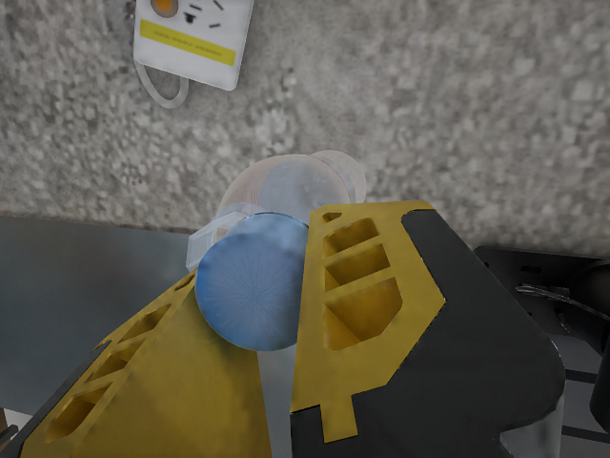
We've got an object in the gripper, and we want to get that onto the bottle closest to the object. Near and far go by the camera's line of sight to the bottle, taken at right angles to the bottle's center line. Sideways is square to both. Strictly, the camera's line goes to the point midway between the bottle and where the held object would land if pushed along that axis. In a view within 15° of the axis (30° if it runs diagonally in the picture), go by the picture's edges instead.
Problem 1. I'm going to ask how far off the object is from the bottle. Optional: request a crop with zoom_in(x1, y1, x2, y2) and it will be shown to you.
zoom_in(160, 60, 460, 360)
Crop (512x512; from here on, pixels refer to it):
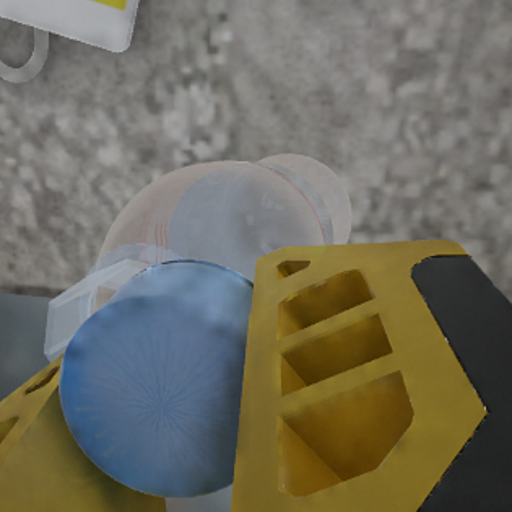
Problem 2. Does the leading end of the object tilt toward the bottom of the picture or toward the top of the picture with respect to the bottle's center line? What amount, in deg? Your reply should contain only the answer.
Up, 5°
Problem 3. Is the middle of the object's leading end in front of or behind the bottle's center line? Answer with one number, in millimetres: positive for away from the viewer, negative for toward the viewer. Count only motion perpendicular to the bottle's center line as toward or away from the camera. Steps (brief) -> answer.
Leading end at [195, 351], bottle at [106, 346]
Gap along the axis ≈ 4.1 mm
Pushed straight on, it lands at [202, 343]
Its miss has a component of 75.3 px toward the viewer
Scale that way ≈ 4.93 px/mm
Offset = 75.3 / 4.93 = 15.3 mm
Final answer: -15.3
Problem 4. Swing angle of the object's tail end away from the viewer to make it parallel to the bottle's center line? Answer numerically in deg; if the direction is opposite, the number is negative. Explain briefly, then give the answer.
Leading end at [195, 351]
10 mm back along its center line: [179, 377]
If it were straight, that would be at [174, 373]
The difference has a component of 1.0 px toward the viewer
At about 5.83 px/mm, that's 1.0 / 5.83 = 0.2 mm
Its tail end leans asin(0.2 / 10) = 1° that way, so its leading end points away from the viewer
Final answer: 1
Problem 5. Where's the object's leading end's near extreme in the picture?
[266, 293]
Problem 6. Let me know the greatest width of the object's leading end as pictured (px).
193 px
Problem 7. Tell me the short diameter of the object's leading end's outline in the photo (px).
172 px
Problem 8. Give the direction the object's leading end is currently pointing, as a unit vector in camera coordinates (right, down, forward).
[0.16, -0.29, 0.94]
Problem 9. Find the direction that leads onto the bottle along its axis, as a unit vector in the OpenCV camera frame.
[0.23, -0.23, 0.94]
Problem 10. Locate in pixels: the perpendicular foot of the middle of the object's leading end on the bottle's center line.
[95, 354]
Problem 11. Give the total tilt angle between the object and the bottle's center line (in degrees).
5°
